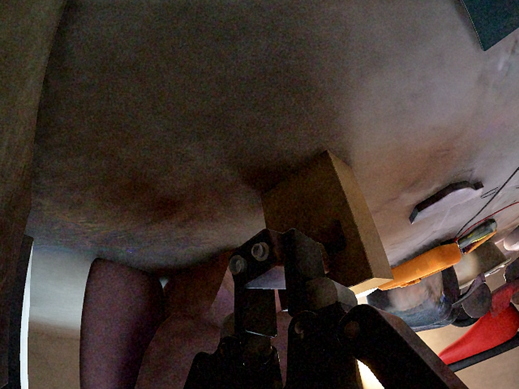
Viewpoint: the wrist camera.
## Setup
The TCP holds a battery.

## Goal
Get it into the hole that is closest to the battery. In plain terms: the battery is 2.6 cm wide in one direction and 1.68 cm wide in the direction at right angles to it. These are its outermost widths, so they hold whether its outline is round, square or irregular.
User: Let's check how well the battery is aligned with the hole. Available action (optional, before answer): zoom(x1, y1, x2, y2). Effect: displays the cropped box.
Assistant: zoom(190, 150, 350, 310)
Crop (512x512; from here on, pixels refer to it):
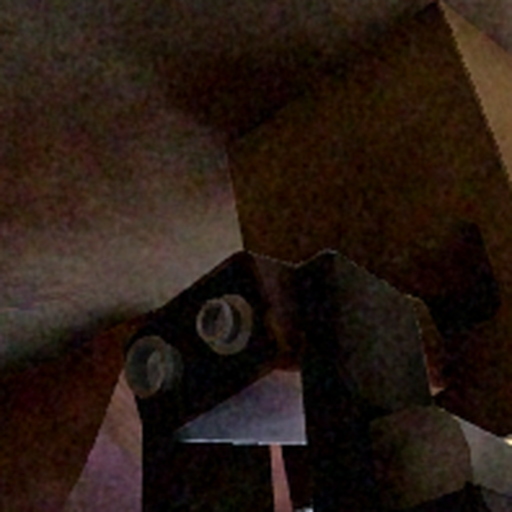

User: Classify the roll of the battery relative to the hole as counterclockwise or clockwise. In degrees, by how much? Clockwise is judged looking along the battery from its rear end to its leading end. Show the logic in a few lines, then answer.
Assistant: Across its leading end, its midline runs from (362, 329) to (398, 416)
Matched to the hole, that would run from (367, 327) to (392, 419)
So it's rolled about 8° counterclockwise
Answer: 8° counterclockwise

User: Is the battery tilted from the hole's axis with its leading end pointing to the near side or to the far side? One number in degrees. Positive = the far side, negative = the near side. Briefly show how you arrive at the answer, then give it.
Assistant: If it were straight, the battery would be seen about 36° from end-on
It's seen about 32° from end-on
Its rear end leans 36 - 32 = 4° to the near side, so its leading end points to the far side
Answer: 4

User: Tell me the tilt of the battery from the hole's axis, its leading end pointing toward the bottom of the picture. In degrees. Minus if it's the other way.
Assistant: -1

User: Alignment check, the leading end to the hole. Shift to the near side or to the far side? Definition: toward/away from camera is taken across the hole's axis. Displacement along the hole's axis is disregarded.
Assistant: near side

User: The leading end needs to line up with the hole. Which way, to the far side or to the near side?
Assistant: near side

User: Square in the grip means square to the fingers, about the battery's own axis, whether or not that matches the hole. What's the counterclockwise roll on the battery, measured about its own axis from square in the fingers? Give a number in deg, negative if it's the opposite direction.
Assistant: 5
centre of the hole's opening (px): (423, 295)
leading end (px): (380, 372)
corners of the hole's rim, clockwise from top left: (350, 280), (473, 212), (506, 311), (372, 373)
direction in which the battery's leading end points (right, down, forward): [0.67, 0.28, 0.69]
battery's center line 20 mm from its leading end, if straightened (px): (303, 360)
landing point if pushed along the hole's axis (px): (387, 373)
